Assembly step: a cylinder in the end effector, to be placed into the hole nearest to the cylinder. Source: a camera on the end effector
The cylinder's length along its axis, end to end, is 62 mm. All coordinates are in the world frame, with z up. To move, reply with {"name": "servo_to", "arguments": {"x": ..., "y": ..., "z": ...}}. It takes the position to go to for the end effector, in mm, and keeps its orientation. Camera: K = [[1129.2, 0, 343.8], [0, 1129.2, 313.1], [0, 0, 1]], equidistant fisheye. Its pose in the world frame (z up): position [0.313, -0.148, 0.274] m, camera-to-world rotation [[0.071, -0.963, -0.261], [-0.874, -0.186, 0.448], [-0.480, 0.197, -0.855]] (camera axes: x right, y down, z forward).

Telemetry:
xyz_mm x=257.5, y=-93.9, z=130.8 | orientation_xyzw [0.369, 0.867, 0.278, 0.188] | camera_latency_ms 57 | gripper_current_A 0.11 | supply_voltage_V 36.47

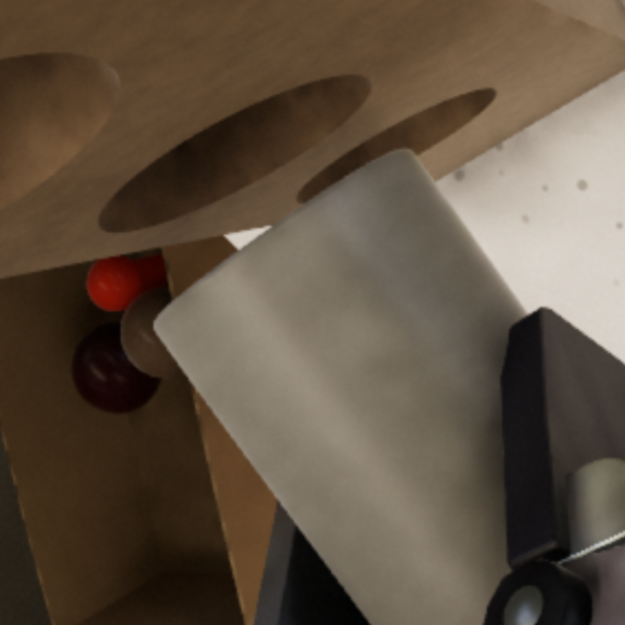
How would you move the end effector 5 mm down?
{"name": "servo_to", "arguments": {"x": 257.5, "y": -93.9, "z": 125.8}}
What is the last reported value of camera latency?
57 ms
